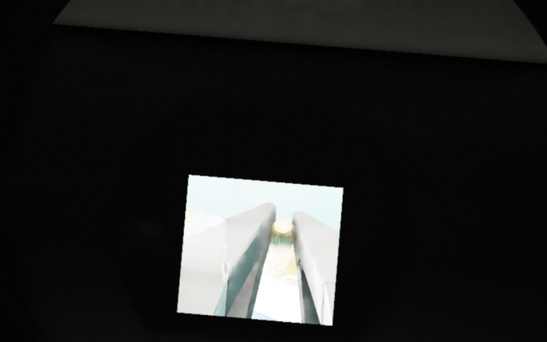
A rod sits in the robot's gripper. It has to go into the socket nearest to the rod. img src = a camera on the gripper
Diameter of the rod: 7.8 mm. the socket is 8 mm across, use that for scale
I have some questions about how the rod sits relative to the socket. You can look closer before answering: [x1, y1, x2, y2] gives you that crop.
[220, 200, 320, 300]
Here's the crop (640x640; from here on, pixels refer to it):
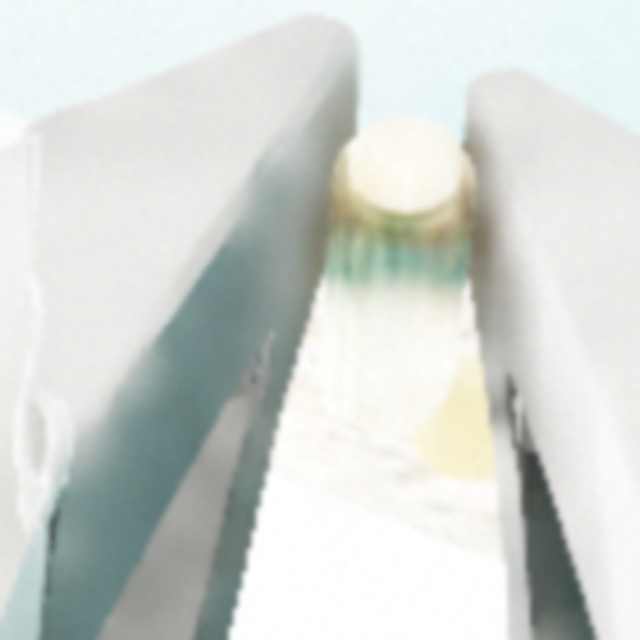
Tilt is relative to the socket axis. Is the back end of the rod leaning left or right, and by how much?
Right, 12°
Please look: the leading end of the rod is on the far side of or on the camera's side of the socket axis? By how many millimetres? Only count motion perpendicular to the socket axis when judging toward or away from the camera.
Far side, 2 mm
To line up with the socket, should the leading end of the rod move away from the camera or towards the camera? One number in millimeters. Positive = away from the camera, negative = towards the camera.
-2
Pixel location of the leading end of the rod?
(385, 387)
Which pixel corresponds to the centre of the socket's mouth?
(476, 418)
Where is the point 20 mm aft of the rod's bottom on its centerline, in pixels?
(401, 208)
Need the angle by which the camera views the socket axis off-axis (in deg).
27°
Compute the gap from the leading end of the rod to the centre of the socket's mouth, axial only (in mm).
4 mm
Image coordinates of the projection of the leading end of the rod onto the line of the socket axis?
(467, 390)
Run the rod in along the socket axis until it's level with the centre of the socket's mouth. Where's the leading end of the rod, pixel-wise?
(394, 414)
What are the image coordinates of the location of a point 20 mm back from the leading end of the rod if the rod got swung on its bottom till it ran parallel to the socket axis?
(324, 221)
